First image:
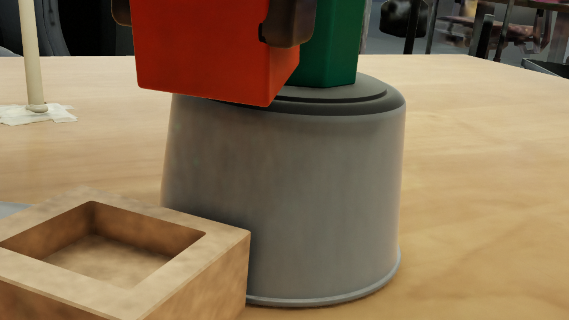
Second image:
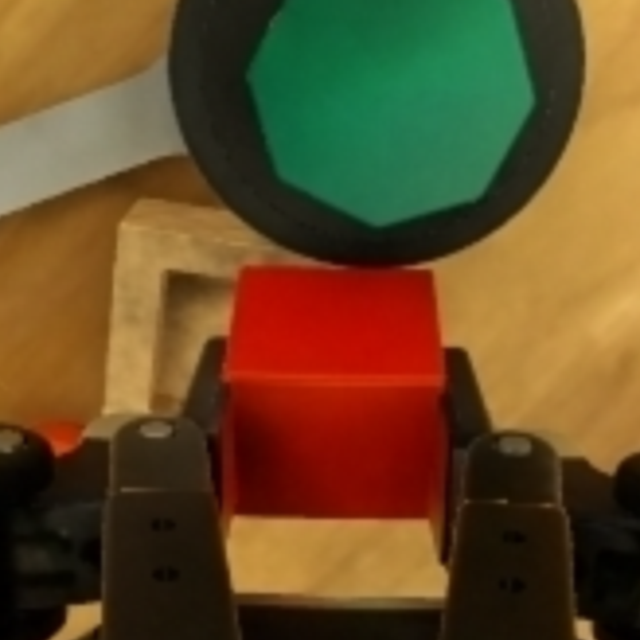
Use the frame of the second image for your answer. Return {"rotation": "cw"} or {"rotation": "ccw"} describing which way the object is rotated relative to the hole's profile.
{"rotation": "ccw"}
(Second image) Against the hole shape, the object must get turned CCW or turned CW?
CW
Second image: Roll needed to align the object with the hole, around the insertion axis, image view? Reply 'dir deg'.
cw 8
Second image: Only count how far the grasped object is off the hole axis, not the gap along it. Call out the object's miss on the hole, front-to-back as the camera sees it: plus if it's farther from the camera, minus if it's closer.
-23.1 mm
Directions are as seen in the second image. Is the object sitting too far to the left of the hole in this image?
No
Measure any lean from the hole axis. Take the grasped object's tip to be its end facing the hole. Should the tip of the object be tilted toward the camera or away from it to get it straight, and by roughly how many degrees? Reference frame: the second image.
Away from the camera, 13°
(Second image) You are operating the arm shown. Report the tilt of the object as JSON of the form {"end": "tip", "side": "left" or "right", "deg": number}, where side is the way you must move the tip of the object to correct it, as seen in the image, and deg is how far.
{"end": "tip", "side": "right", "deg": 2}
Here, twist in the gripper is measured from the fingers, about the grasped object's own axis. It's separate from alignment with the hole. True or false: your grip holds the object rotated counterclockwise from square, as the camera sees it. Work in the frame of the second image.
True
